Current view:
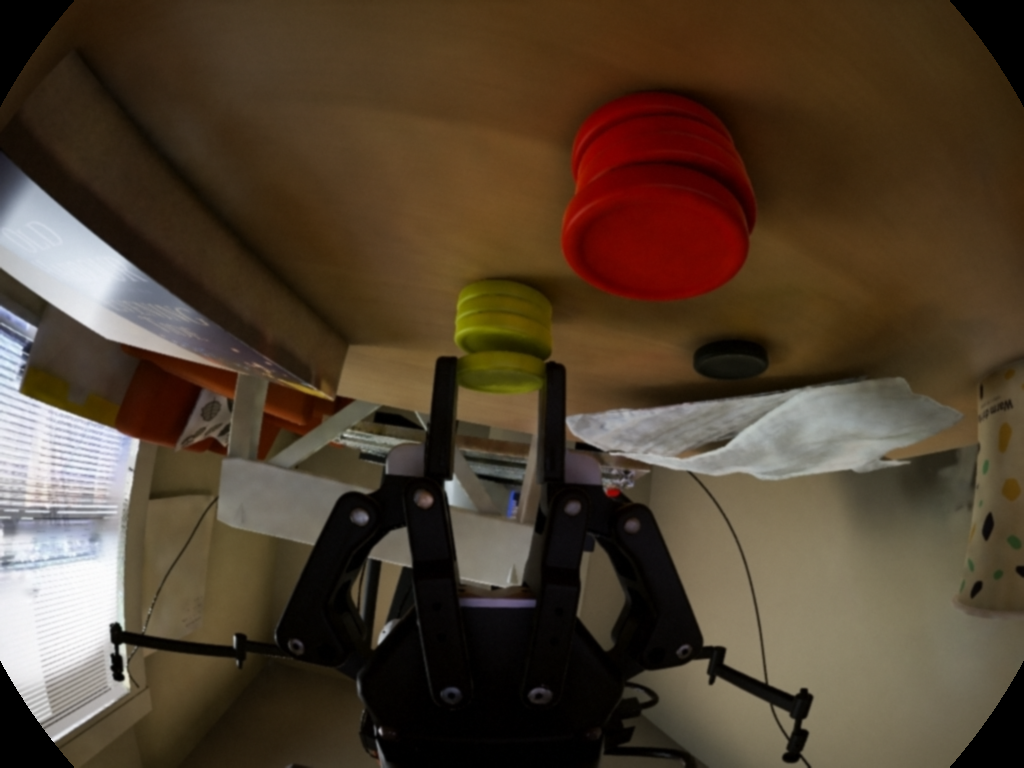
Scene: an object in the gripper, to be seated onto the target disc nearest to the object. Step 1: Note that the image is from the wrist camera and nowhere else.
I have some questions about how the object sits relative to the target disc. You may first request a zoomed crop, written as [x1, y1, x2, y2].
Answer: [410, 260, 590, 440]
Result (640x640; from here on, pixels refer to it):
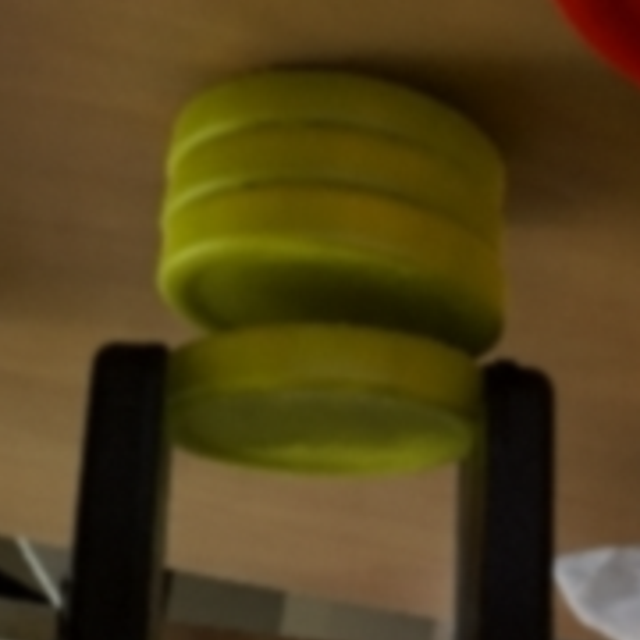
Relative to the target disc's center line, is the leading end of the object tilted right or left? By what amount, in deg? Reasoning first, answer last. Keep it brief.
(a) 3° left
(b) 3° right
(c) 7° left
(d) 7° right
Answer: Leading end at (323, 379)
10 mm back along its center line: (319, 482)
If it were straight, that would be at (306, 481)
The difference has a component of 13.0 px right
At about 10.91 px/mm, that's 13.0 / 10.91 = 1.2 mm
Its back end leans asin(1.2 / 10) = 7° that way, so its leading end points left
Answer: c
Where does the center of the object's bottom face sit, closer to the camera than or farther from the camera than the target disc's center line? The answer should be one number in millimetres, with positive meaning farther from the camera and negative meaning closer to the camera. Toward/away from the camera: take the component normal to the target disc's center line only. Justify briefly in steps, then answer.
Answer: Leading end at (323, 379), target disc at (328, 317)
Gap along the axis ≈ 3.9 mm
Pushed straight on, it lands at (329, 339)
Its miss has a component of 21.6 px farther from the camera
Scale that way ≈ 3.77 px/mm
Offset = 21.6 / 3.77 = 5.7 mm
Answer: 5.7
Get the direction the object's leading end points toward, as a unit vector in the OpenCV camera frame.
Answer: [0.03, -0.96, 0.27]
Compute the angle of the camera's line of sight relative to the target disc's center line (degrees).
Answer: 69°
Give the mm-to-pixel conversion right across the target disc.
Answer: 11.0
